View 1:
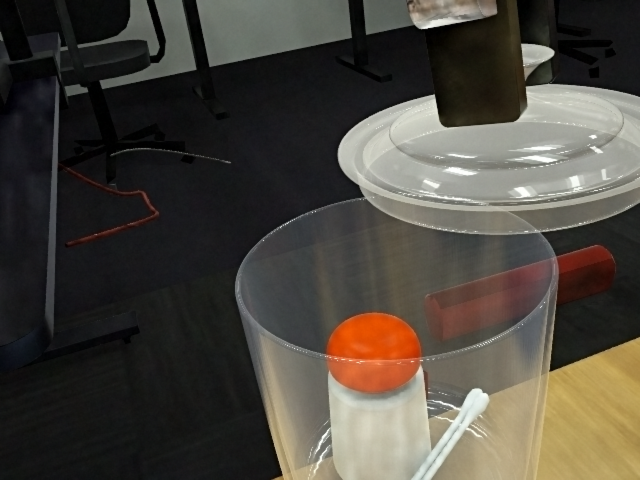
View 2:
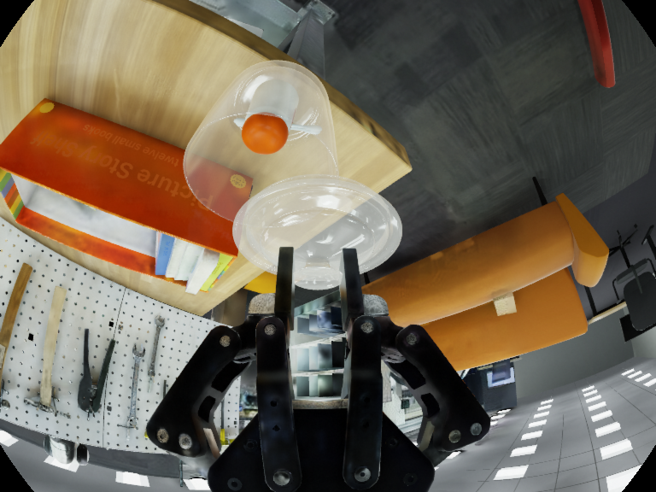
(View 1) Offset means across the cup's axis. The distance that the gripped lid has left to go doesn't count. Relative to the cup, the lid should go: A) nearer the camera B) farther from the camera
A
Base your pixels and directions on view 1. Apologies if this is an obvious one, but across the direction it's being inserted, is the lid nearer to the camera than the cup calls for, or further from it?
further
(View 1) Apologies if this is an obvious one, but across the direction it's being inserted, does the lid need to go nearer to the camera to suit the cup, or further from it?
nearer
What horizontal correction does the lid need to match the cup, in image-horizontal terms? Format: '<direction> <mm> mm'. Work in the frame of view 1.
left 32 mm
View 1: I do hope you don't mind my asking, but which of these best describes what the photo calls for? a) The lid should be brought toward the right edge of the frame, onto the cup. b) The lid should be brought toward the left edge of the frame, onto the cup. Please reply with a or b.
b
